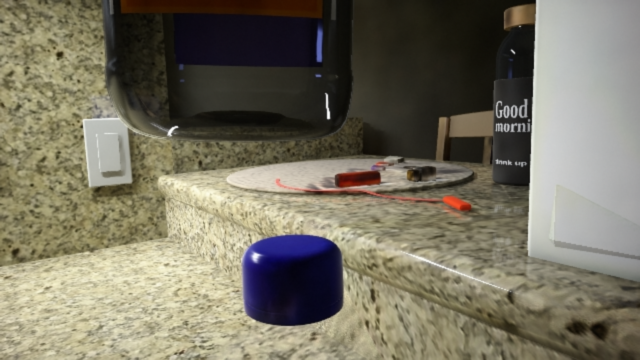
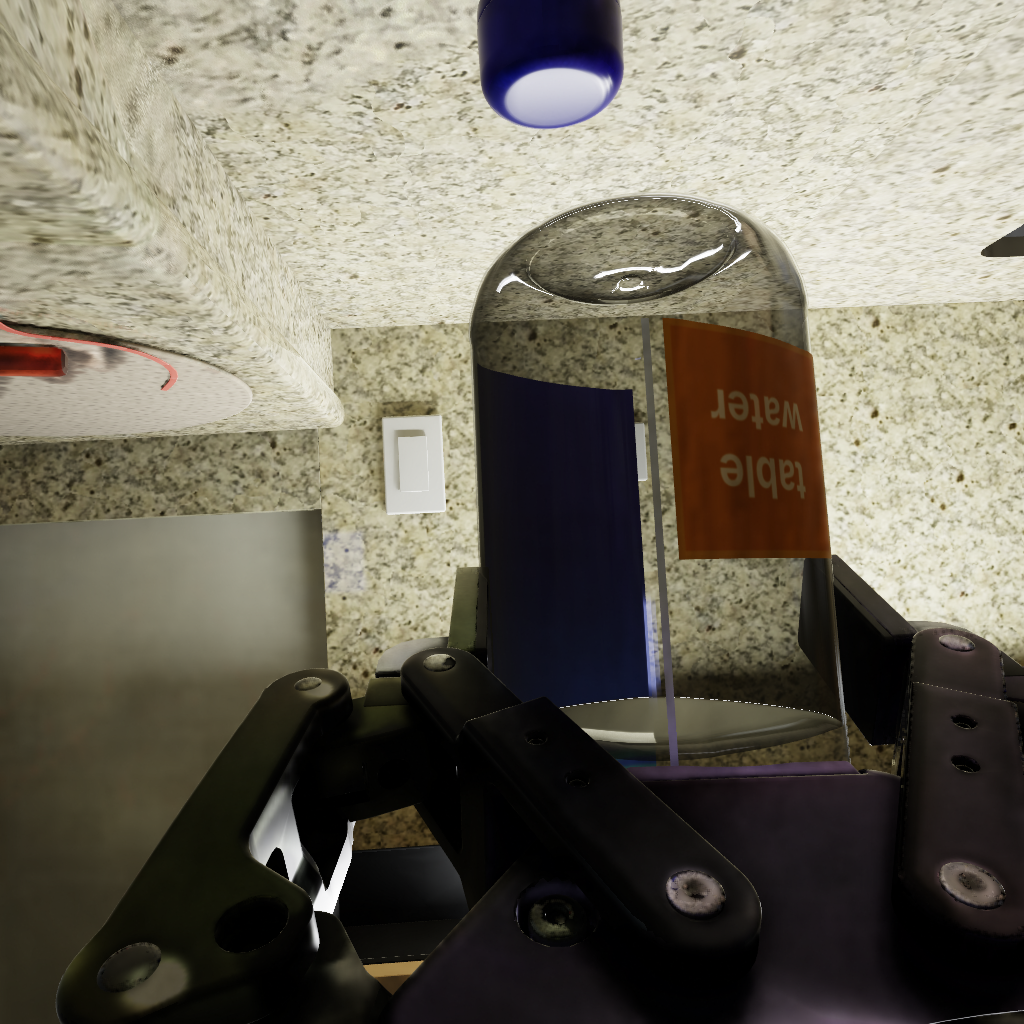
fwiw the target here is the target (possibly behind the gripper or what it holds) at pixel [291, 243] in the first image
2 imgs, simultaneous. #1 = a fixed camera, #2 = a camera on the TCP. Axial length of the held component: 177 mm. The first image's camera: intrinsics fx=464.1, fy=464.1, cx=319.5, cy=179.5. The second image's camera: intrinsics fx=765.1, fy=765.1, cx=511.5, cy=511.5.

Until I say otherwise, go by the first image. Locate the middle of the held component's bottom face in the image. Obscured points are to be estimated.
(240, 133)

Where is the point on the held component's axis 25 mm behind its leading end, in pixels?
(239, 41)

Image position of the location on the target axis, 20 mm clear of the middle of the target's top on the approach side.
(289, 178)

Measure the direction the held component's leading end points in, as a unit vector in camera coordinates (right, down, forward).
[-0.02, 0.98, 0.18]

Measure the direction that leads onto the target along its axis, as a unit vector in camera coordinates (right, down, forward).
[0.03, 0.99, 0.13]

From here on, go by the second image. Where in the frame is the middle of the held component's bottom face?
(628, 255)

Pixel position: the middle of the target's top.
(553, 99)

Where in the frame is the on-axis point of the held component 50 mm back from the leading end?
(642, 486)

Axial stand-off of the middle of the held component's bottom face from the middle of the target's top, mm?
33.9 mm

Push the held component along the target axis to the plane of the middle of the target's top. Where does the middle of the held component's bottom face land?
(619, 101)

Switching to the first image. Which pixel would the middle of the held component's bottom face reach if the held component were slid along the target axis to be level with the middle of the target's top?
(246, 251)

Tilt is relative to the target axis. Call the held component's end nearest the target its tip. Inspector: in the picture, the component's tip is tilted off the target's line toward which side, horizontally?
Left

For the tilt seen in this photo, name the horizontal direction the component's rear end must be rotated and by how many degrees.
Left, 2°

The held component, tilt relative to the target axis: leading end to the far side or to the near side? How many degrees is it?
Far side, 3 degrees

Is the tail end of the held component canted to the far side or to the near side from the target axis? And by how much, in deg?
Near side, 3 degrees

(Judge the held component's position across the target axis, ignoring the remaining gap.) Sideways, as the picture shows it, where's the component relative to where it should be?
Too far left

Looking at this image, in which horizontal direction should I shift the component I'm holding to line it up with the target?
To the right.

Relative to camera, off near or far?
Near

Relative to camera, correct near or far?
Far

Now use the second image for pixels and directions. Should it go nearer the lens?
Yes
